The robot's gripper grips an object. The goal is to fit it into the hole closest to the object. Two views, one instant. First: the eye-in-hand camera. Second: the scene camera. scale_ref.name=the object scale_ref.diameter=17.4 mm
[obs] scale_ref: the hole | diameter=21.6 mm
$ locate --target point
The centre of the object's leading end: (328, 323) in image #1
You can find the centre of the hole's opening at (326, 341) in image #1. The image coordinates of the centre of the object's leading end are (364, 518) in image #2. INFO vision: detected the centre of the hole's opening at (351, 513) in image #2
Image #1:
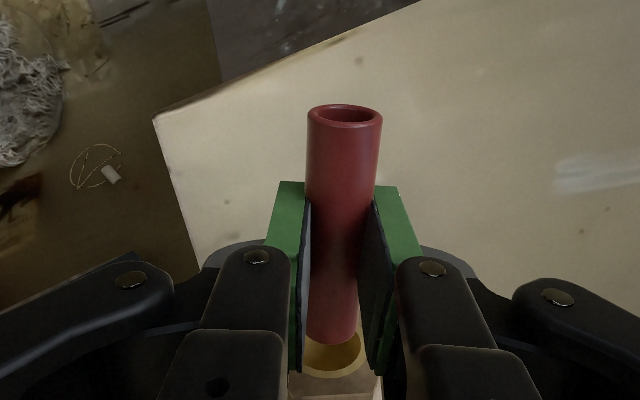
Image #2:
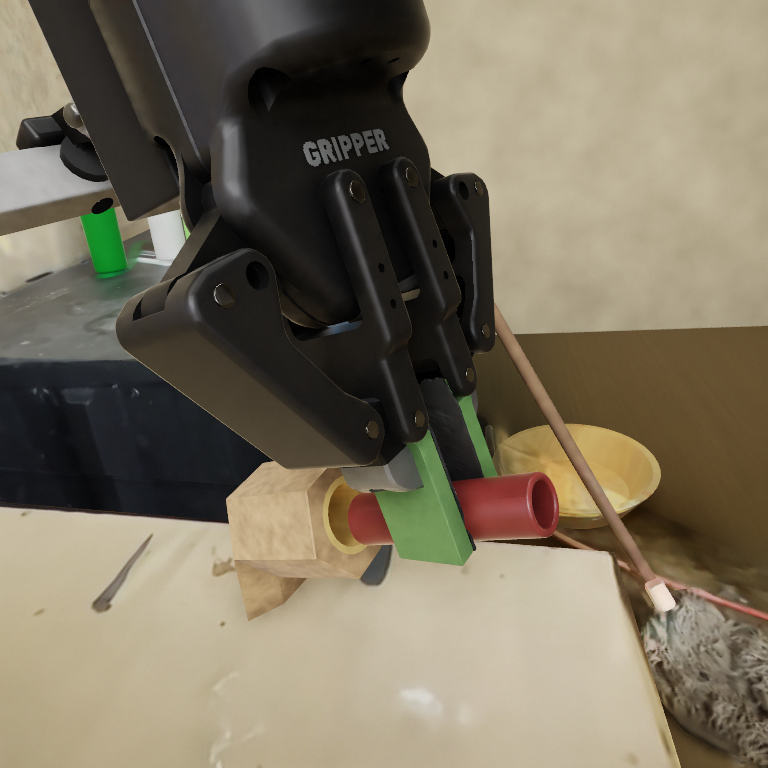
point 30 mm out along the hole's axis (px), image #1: (332, 263)
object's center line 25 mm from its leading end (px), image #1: (333, 257)
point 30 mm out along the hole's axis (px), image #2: (421, 508)
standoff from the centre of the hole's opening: 5.7 mm
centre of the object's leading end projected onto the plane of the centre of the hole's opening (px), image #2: (352, 519)
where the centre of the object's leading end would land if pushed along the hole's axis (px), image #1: (327, 337)
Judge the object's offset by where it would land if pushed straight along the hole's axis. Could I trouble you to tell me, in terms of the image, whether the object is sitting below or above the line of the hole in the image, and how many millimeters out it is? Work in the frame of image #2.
Below, 1.8 mm
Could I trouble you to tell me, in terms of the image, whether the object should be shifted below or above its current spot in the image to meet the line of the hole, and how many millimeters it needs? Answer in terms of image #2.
Above, 1.8 mm
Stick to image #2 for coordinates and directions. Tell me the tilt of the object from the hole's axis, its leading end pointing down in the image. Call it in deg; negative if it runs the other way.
1
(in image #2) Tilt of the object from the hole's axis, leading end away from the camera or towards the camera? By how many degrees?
0°
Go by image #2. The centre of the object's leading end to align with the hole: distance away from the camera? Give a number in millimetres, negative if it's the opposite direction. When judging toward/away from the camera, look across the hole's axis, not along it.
-0.5
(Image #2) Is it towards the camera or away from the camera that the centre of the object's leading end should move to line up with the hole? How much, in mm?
0.5 mm towards
